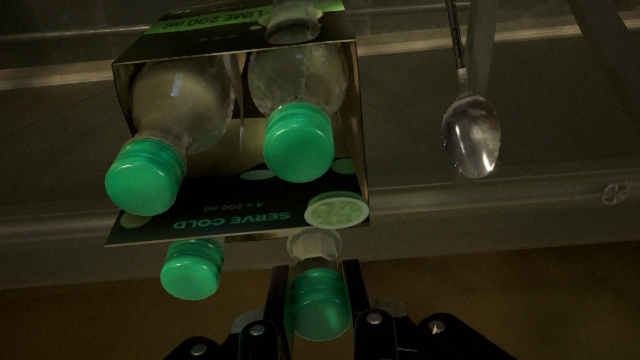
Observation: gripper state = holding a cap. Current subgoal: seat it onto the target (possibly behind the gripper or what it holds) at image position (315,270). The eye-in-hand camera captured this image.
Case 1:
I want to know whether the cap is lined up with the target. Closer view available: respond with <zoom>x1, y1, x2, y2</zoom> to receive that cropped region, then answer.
<zoom>250, 240, 370, 360</zoom>
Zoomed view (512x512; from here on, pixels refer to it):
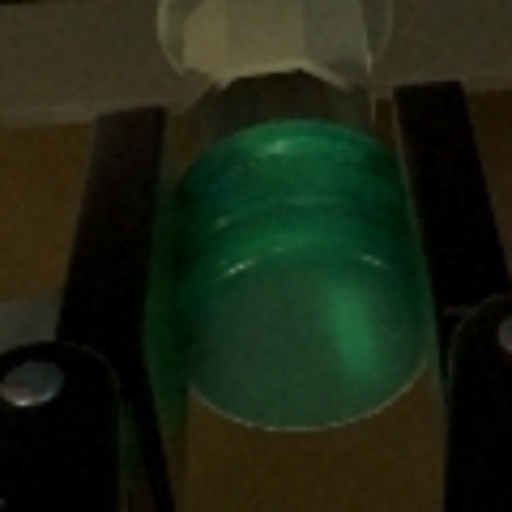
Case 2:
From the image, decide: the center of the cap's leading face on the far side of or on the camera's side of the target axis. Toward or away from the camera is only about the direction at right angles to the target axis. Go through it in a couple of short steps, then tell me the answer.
Leading end at [293, 213], target at [280, 128]
Gap along the axis ≈ 8.2 mm
Pushed straight on, it lands at [290, 151]
Its miss has a component of 23.0 px away from the camera
Scale that way ≈ 6.67 px/mm
Offset = 23.0 / 6.67 = 3.4 mm
So: far side
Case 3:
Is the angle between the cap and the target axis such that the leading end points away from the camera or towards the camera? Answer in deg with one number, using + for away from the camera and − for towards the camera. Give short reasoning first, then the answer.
If it were straight, the cap would be seen about 50° from end-on
It's seen about 44° from end-on
Its tail end leans 50 - 44 = 6° towards the camera, so its leading end points away from the camera
So: +6
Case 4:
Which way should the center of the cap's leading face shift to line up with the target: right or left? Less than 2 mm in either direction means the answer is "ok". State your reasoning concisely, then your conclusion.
Leading end at [293, 213], target at [280, 128]
Gap along the axis ≈ 8.2 mm
Pushed straight on, it lands at [290, 151]
Its miss has a component of 8.8 px right
Scale that way ≈ 9.69 px/mm
Offset = 8.8 / 9.69 = 0.9 mm
So: ok
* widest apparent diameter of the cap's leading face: 252 px
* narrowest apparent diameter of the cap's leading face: 187 px
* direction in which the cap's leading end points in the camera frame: [-0.05, -0.50, 0.87]
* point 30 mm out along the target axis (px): [292, 380]
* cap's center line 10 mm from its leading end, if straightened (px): [298, 295]
